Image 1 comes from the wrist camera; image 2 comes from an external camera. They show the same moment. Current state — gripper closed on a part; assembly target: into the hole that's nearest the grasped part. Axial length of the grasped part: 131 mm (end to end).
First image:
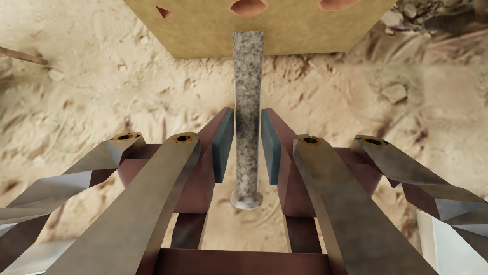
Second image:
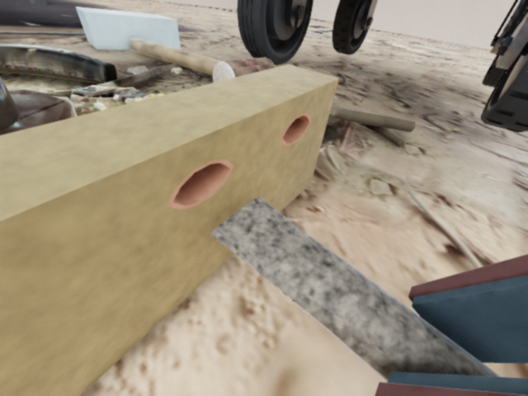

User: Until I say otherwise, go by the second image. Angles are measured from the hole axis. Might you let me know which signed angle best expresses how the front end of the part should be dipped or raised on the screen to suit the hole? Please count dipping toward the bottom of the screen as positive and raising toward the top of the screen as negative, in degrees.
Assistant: +7°
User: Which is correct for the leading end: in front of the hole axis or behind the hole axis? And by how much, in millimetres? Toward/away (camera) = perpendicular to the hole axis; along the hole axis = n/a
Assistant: 3.0 mm behind
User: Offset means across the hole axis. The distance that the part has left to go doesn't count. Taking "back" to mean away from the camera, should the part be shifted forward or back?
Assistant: forward
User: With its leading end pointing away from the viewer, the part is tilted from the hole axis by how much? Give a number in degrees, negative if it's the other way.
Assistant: -6
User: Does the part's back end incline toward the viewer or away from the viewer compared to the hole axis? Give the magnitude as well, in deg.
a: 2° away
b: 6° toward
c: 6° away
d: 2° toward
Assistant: c
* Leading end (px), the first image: [248, 31]
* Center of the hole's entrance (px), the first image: [248, 7]
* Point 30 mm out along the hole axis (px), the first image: [248, 47]
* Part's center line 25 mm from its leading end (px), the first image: [247, 67]
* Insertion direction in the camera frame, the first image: [0.00, -1.00, 0.07]
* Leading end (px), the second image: [236, 213]
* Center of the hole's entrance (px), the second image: [204, 183]
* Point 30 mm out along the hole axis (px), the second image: [275, 226]
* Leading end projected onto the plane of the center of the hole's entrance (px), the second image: [204, 192]
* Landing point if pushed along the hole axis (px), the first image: [248, 12]
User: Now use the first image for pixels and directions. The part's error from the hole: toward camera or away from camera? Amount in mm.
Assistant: Away from camera, 4.0 mm.
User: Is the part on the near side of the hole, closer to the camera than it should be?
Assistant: No
